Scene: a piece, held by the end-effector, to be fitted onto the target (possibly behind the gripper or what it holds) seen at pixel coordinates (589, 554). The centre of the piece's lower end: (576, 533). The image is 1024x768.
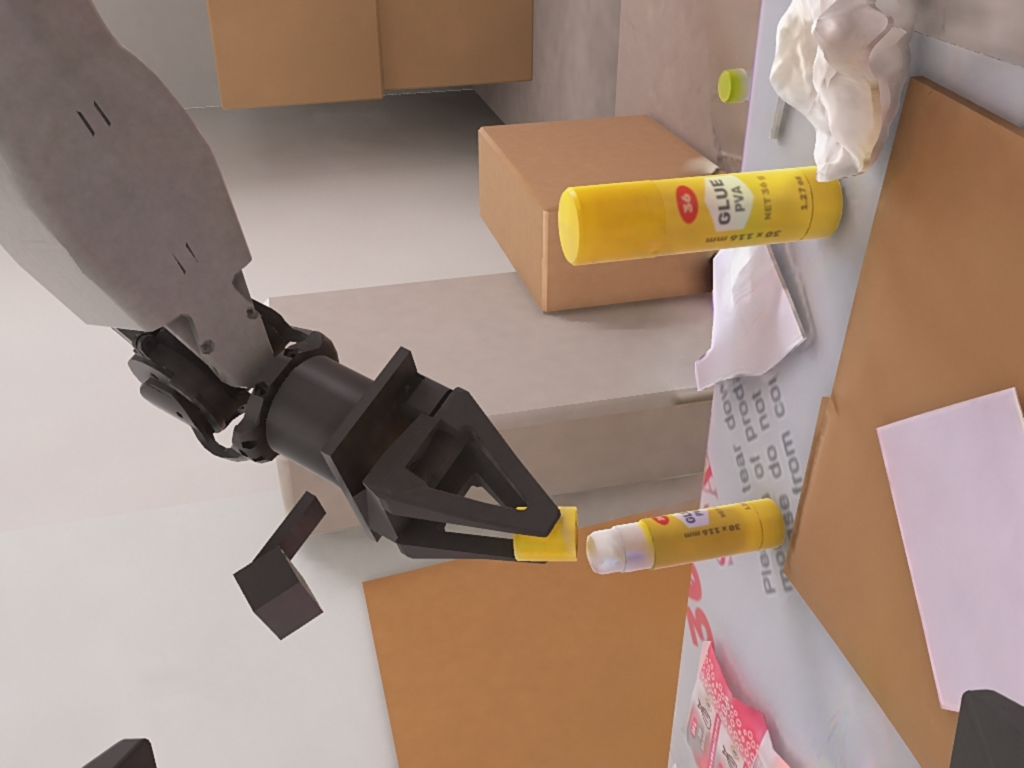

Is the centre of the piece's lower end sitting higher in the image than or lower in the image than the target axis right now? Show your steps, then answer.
Leading end at (576, 533), target at (589, 554)
Gap along the axis ≈ 5.1 mm
Pushed straight on, it lands at (586, 532)
Its miss has a component of 22.4 px up in the image
Scale that way ≈ 2.12 px/mm
Offset = 22.4 / 2.12 = 10.6 mm
Answer: Higher
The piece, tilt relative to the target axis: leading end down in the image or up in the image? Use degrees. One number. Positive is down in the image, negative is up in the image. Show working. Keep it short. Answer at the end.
Leading end at (576, 533)
10 mm back along its center line: (555, 533)
If it were straight, that would be at (556, 537)
The difference has a component of 3.6 px up in the image
At about 2.12 px/mm, that's 3.6 / 2.12 = 1.7 mm
Its rear end leans asin(1.7 / 10) = 10° that way, so its leading end points down in the image
Answer: +10
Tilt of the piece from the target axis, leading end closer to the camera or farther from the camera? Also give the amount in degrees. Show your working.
If it were straight, the piece would be seen about 75° from end-on
It's seen about 93° from end-on
Its rear end leans 93 - 75 = 18° farther from the camera, so its leading end points closer to the camera
Answer: Closer, 18 deg
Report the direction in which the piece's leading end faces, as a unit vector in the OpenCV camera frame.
[0.99, -0.02, -0.11]
